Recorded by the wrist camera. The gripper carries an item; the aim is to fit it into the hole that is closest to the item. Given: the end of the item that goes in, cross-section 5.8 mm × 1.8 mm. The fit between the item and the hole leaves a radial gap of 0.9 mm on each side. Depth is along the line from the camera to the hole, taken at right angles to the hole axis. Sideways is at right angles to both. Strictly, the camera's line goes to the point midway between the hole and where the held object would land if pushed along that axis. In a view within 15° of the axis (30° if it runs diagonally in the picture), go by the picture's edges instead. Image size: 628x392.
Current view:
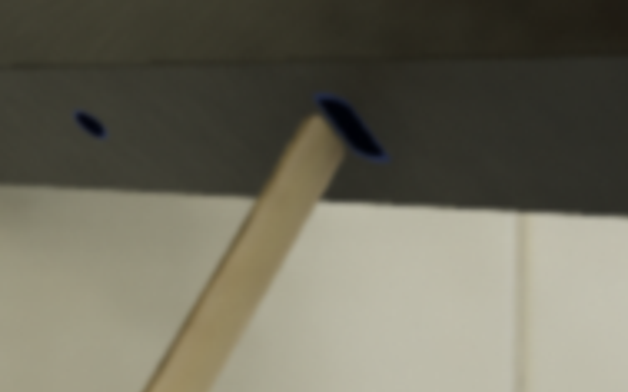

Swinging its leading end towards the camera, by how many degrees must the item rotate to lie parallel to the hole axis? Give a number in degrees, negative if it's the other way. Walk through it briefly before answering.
If it were straight, the item would be seen about 62° from end-on
It's seen about 57° from end-on
Its back end leans 62 - 57 = 5° nearer to the camera, so its leading end points further from the camera
=> 5
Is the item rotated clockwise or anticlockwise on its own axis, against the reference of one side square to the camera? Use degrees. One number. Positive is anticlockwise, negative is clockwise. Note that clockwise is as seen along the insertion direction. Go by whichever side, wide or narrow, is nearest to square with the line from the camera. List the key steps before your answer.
Across its leading end, its midline runs from (311, 111) to (343, 151)
Square to the camera, that would run from (302, 116) to (352, 147)
So it's rolled about 34° clockwise
=> -34
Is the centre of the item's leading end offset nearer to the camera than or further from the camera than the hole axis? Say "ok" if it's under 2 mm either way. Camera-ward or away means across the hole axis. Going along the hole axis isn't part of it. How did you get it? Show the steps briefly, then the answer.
Leading end at (327, 131), hole at (351, 128)
Gap along the axis ≈ 2.6 mm
Pushed straight in, it lands at (342, 111)
Its miss has a component of 7.9 px nearer to the camera
Scale that way ≈ 5.14 px/mm
Offset = 7.9 / 5.14 = 1.5 mm
=> ok
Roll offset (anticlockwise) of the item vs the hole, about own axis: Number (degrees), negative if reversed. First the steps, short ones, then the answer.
Across its leading end, its midline runs from (311, 111) to (343, 151)
Matched to the hole, that would run from (311, 111) to (342, 152)
So it's rolled about 1° anticlockwise
=> 1
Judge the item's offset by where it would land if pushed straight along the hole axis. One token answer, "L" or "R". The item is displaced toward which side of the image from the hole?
L
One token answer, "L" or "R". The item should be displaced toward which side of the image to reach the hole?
R
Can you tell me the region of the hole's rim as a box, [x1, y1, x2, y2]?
[319, 99, 383, 156]
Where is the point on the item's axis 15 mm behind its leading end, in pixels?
(249, 255)
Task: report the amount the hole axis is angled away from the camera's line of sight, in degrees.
62
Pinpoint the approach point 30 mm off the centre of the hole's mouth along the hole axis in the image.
(169, 383)
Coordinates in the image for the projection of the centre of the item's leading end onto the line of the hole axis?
(337, 148)
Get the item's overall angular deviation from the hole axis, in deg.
6
